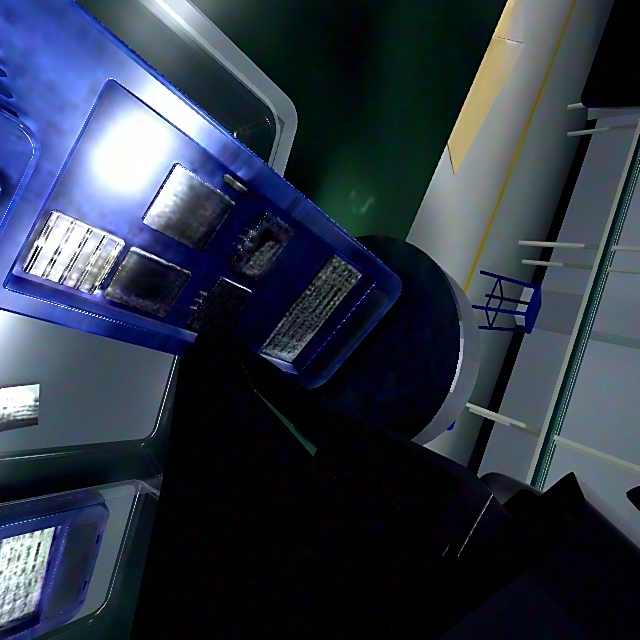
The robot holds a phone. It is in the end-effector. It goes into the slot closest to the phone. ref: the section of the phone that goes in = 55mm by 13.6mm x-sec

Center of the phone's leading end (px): (353,332)
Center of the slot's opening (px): (346,340)
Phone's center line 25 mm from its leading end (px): (311,310)
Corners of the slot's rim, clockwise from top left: (377,273), (405,296), (316,405), (297,378)
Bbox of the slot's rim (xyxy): [297, 273, 405, 405]
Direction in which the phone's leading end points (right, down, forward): [0.65, 0.32, 0.69]
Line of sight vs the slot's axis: 35°
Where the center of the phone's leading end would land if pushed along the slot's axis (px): (357,333)

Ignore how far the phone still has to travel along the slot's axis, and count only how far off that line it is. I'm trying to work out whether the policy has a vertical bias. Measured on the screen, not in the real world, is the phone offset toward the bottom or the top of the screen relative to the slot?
Top

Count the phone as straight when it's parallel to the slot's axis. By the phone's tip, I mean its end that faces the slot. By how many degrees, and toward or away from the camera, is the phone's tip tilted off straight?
5 degrees, toward the camera.

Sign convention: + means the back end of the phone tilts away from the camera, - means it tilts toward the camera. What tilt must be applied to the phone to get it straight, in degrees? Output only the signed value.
-5

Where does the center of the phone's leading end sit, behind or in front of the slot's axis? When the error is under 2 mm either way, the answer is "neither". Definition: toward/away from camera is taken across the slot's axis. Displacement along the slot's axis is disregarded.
In front
